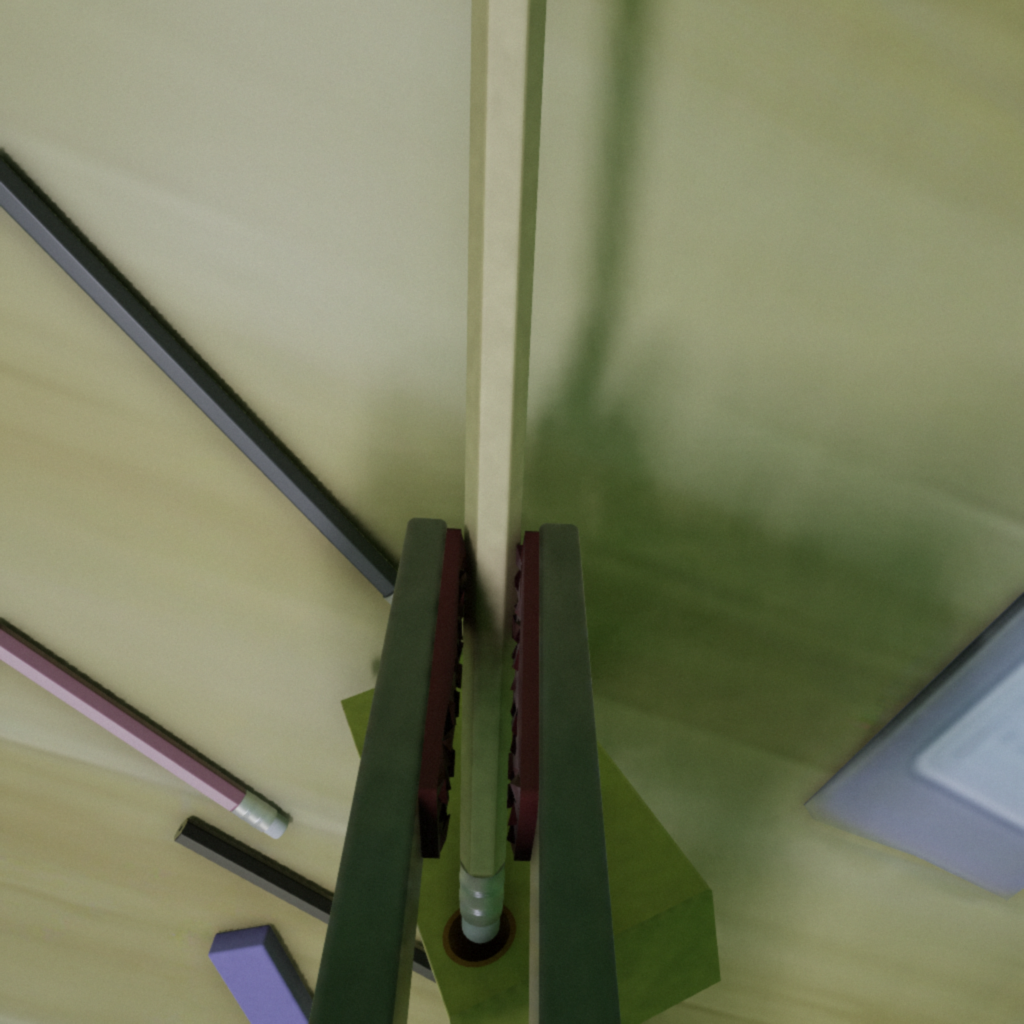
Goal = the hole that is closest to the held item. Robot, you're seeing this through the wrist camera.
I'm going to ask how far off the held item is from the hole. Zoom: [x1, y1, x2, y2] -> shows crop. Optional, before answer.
[350, 824, 550, 1024]
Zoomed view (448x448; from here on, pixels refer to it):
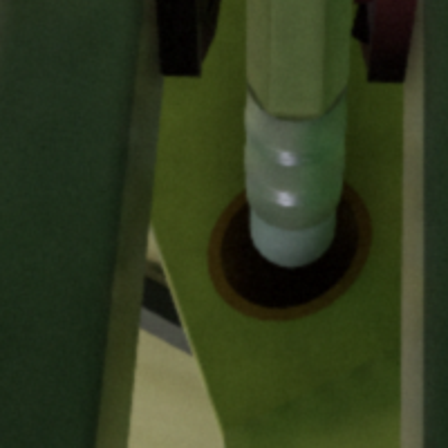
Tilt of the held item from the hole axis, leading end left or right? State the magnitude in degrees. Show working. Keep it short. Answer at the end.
Leading end at (292, 233)
20 mm back along its center line: (297, 61)
If it were straight, that would be at (244, 64)
The difference has a component of 52.2 px right
At about 13.01 px/mm, that's 52.2 / 13.01 = 4.0 mm
Its back end leans asin(4.0 / 20) = 12° that way, so its leading end points left
=> Left, 12°
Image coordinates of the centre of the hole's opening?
(289, 242)
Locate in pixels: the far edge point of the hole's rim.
(273, 185)
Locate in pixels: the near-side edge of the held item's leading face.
(302, 271)
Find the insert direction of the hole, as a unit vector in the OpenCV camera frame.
[0.17, 0.88, 0.44]
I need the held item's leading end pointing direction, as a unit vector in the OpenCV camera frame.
[-0.04, 0.89, 0.45]
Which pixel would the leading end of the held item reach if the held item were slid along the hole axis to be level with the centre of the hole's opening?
(294, 239)
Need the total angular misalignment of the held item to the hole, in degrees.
12°
